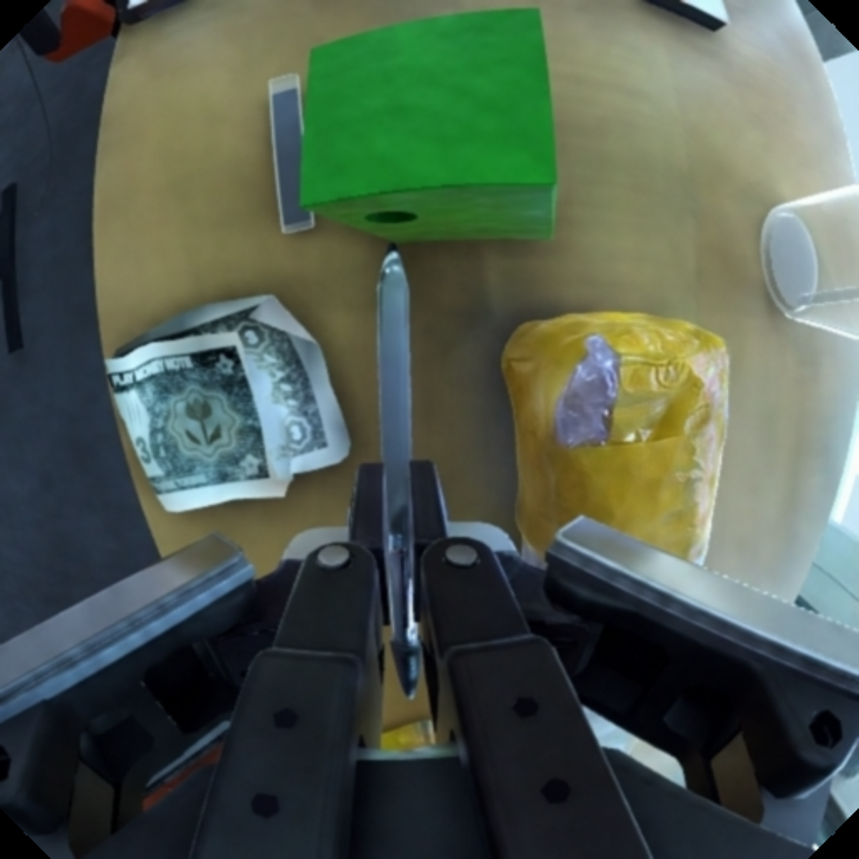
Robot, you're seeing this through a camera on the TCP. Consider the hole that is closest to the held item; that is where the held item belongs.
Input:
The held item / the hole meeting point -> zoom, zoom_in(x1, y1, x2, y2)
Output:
zoom_in(320, 190, 500, 370)
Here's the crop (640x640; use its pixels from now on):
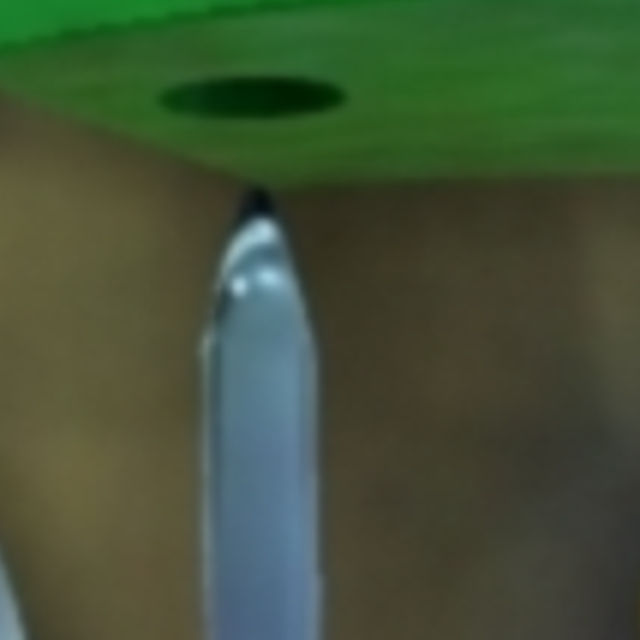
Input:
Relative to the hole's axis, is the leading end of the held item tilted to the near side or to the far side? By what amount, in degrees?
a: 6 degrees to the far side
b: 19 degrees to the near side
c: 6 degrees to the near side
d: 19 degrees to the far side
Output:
a
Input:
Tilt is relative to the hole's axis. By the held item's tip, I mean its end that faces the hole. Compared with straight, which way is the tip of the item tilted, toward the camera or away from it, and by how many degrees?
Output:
Away from the camera, 6°
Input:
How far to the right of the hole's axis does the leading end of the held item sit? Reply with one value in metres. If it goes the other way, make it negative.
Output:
0.0003
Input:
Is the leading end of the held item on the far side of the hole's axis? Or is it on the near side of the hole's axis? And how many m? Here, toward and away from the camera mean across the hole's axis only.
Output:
0.0016 m to the near side
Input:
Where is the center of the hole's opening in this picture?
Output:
(252, 98)
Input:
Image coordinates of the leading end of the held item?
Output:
(256, 190)
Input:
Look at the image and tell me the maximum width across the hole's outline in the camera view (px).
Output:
192
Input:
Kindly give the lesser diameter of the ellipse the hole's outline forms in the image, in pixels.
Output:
42
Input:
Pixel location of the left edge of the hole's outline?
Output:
(155, 101)
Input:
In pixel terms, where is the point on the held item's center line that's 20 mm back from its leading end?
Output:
(261, 461)
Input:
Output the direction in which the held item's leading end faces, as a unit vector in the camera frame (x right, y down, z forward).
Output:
[-0.02, -0.98, -0.19]
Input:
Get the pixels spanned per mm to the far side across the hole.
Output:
3.1
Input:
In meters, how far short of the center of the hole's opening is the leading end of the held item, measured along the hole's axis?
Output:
0.0073 m
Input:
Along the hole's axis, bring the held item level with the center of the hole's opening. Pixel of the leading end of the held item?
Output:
(256, 93)
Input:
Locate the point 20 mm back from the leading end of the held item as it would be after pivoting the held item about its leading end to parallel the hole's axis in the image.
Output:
(259, 462)
